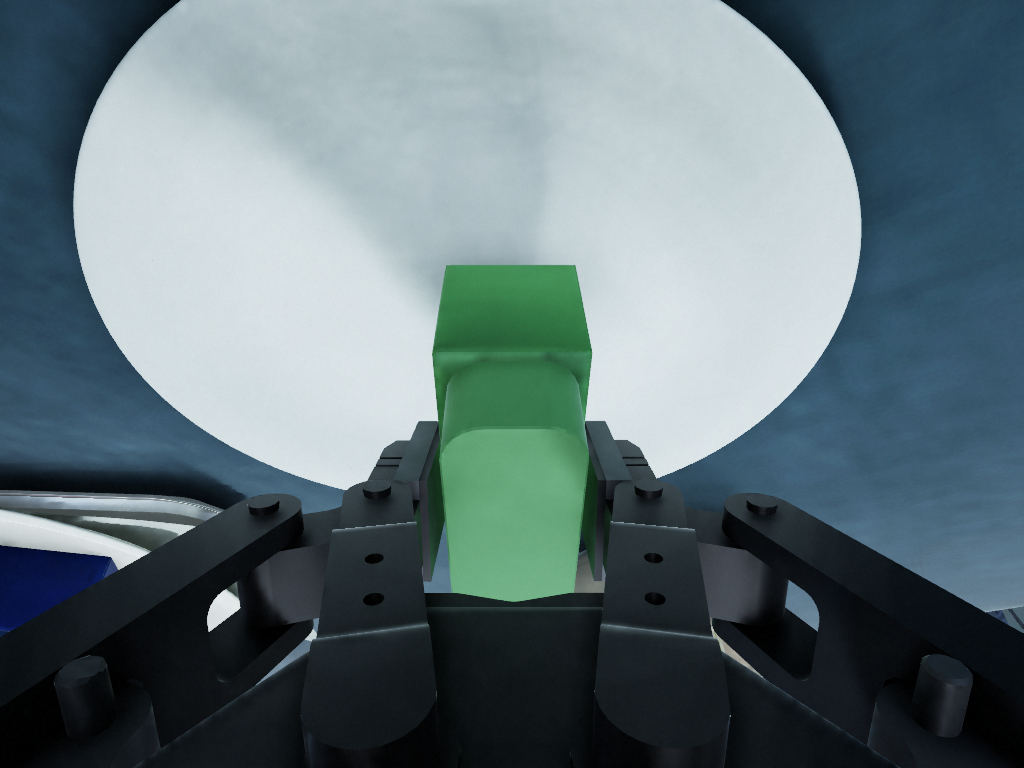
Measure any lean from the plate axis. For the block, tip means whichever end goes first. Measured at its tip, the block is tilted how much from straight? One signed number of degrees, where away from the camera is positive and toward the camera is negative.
+13.7°

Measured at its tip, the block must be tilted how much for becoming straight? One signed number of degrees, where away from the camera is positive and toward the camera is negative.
-13.7°

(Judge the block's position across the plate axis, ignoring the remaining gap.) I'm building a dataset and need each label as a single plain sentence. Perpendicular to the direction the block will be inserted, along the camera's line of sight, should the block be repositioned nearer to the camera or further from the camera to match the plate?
It should be repositioned further from the camera.

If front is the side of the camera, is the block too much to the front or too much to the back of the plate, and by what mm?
Too much to the front, 3.5 mm.

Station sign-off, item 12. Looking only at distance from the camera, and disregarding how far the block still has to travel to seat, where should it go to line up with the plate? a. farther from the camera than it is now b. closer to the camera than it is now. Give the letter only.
a

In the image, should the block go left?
Yes

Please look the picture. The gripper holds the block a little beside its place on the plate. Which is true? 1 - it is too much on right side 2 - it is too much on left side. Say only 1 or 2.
1

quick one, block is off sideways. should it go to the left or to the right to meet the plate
to the left
